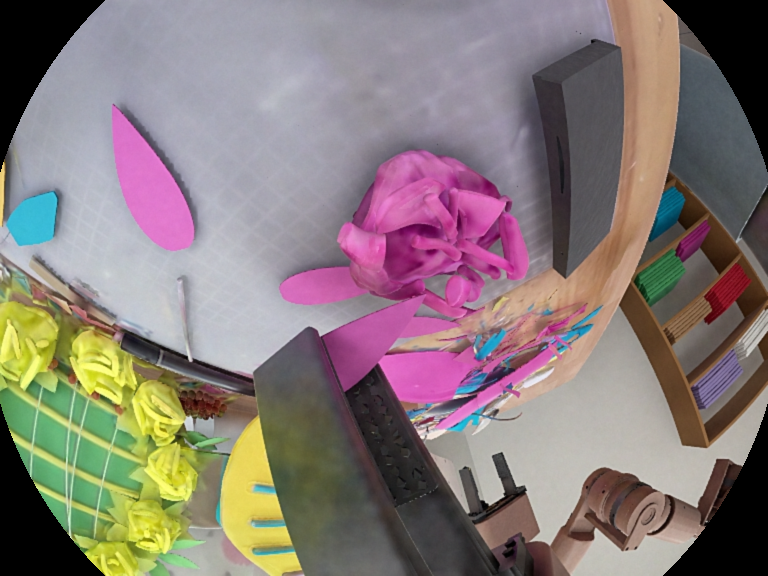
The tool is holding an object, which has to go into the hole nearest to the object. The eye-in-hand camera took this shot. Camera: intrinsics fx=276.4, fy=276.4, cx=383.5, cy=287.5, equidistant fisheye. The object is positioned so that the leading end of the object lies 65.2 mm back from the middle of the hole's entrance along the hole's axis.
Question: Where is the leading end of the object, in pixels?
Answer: [426, 293]

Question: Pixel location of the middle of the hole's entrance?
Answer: [561, 167]

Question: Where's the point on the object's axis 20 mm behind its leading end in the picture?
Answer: [374, 334]

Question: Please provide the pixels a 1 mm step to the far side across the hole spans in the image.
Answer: 1.6

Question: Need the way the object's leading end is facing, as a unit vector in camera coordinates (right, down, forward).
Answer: [0.77, -0.63, -0.14]

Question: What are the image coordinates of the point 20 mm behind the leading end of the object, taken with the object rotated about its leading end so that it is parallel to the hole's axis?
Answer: [374, 334]

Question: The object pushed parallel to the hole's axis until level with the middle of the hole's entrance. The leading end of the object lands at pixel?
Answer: [568, 170]

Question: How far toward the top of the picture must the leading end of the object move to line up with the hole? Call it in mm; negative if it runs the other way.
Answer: 2

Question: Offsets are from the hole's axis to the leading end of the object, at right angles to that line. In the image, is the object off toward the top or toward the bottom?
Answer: Bottom

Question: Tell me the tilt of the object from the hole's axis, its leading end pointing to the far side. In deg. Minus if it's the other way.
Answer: -1

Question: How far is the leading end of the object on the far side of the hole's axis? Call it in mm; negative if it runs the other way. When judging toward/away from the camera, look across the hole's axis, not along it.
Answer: -2

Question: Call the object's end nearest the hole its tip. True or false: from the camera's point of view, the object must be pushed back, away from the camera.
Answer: True

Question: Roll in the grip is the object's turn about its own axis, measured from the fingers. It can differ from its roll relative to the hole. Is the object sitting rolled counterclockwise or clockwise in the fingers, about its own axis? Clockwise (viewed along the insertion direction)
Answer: Counterclockwise
